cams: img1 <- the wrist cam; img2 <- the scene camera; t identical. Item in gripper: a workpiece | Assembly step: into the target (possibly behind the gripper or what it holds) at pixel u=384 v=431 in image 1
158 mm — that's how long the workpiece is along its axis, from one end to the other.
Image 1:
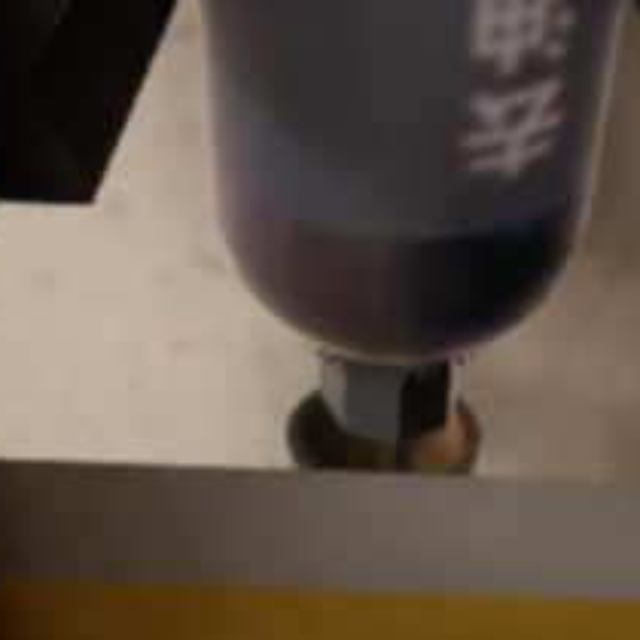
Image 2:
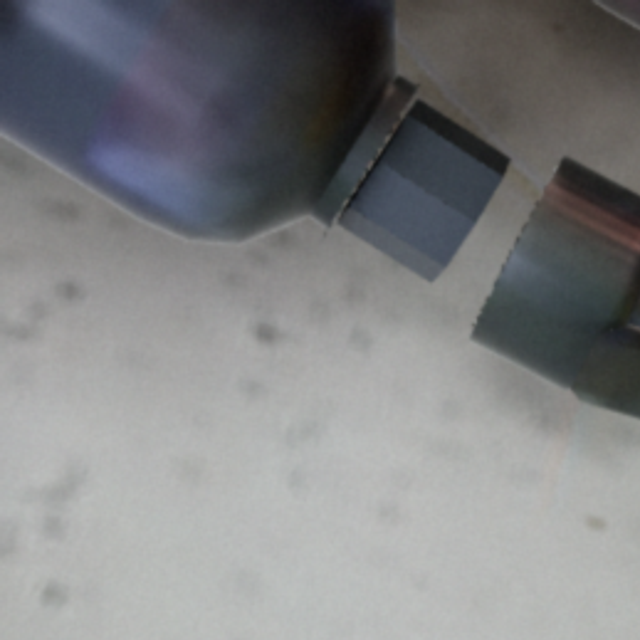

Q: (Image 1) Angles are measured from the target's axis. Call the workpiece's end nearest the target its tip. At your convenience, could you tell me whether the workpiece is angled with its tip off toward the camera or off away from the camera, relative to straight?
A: Away
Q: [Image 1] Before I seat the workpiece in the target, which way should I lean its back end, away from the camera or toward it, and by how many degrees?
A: Away from the camera, by 7.7 degrees.
